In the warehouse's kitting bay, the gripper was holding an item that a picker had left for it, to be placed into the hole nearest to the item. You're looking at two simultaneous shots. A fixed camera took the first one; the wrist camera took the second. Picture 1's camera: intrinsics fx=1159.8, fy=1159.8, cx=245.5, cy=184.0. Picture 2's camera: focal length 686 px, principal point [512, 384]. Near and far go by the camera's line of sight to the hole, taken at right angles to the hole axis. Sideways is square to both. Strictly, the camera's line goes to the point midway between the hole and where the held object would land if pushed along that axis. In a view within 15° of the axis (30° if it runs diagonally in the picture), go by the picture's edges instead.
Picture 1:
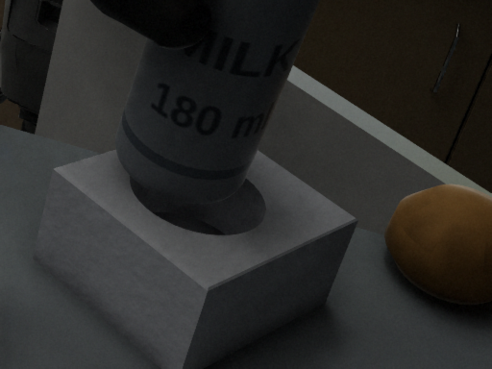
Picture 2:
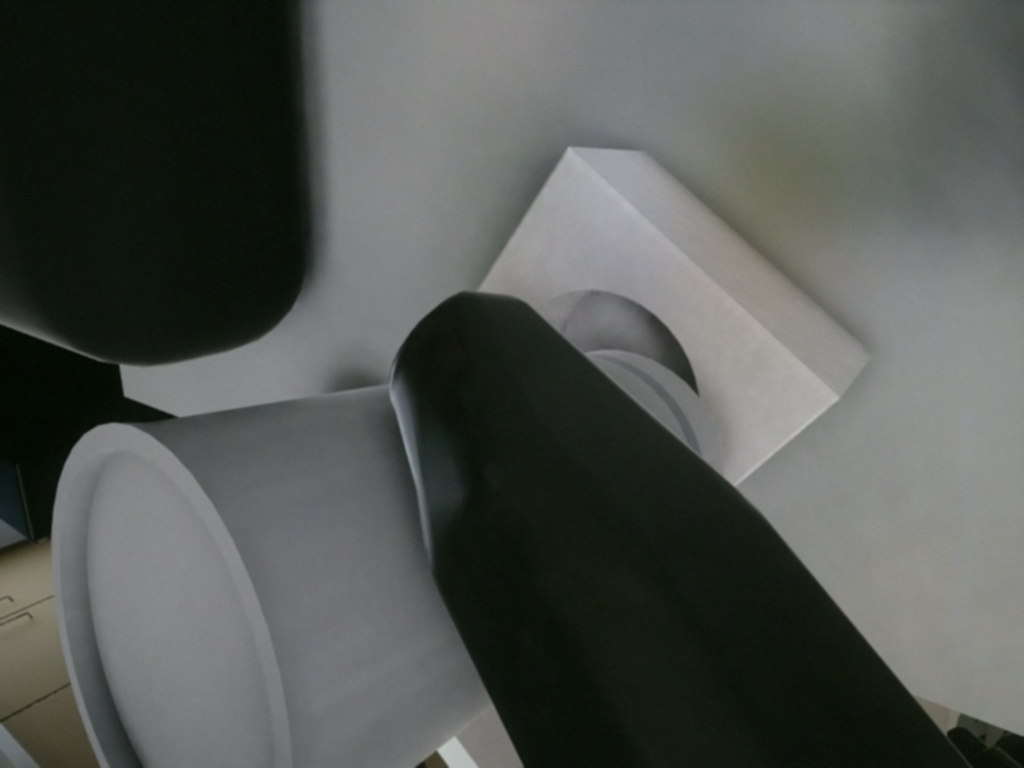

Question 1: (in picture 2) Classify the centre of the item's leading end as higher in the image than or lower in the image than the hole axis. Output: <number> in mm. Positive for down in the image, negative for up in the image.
14.4

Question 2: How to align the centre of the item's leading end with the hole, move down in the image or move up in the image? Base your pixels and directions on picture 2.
Up

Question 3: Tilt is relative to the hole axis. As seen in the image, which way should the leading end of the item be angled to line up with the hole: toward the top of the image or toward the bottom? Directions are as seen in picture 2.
top

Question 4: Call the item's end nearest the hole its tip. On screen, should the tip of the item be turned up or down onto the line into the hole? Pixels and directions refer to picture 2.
up
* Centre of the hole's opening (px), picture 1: [198, 192]
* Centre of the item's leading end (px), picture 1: [179, 159]
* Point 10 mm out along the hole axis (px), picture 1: [206, 168]
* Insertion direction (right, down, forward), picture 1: [-0.27, 0.82, 0.50]
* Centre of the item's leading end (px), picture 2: [620, 459]
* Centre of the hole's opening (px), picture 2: [594, 398]
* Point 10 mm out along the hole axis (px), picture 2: [571, 410]
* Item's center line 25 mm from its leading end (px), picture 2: [556, 486]
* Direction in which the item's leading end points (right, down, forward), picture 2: [0.61, -0.12, 0.79]
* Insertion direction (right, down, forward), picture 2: [0.57, -0.24, 0.78]
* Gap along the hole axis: 4.4 mm
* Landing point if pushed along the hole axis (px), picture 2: [629, 452]
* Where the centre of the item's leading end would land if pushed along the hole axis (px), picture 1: [176, 169]

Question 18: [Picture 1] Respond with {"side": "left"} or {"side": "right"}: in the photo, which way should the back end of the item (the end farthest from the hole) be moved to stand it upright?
{"side": "left"}

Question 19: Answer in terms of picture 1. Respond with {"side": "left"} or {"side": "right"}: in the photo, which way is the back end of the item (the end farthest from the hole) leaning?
{"side": "right"}
